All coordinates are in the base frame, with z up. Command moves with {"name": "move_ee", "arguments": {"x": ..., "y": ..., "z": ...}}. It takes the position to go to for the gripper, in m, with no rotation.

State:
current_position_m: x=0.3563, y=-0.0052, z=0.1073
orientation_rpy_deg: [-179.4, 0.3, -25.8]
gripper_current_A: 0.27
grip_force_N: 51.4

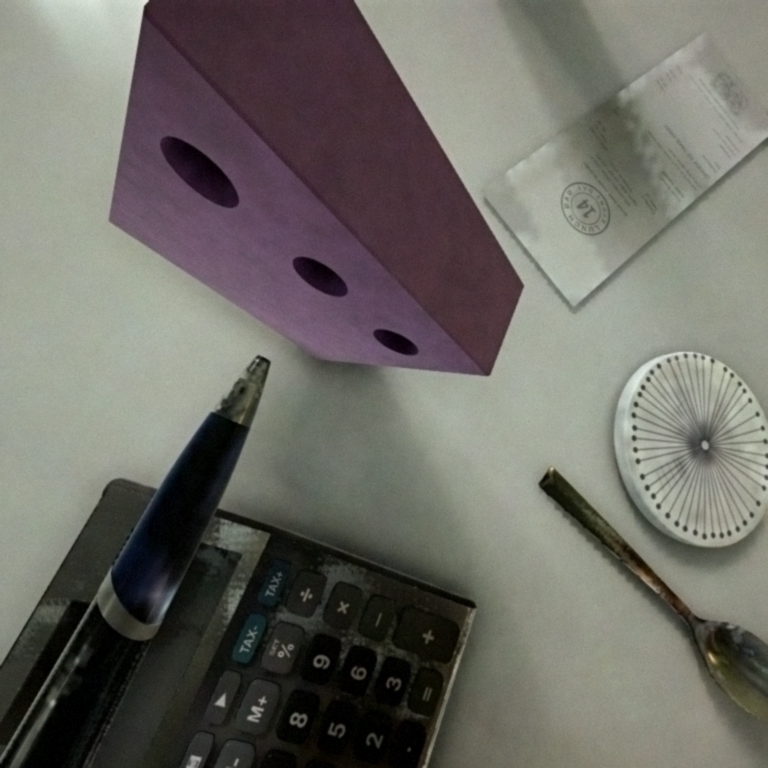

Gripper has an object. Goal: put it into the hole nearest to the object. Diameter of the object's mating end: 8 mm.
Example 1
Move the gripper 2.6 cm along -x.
{"name": "move_ee", "arguments": {"x": 0.3303, "y": -0.0052, "z": 0.1073}}
